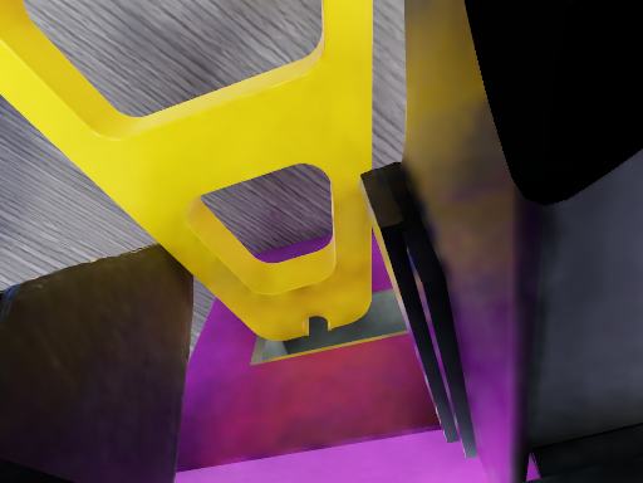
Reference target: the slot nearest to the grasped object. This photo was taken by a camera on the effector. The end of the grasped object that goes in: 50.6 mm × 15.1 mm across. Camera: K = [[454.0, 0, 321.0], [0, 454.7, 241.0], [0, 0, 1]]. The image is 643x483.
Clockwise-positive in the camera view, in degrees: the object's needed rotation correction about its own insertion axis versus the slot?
3°

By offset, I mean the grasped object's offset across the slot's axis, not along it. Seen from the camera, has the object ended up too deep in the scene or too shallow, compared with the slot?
Too deep

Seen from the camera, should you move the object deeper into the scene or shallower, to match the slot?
Shallower

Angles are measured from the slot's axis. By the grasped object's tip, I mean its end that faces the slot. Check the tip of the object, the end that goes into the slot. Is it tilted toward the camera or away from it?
Away from it

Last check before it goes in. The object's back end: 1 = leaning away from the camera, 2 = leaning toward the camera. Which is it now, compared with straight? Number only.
2

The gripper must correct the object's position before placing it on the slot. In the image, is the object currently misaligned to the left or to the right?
To the left

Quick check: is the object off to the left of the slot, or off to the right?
It's off to the left.

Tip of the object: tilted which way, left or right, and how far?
2° to the right

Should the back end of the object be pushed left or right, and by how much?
Right, 2°

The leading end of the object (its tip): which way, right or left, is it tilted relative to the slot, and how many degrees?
Right, 2°
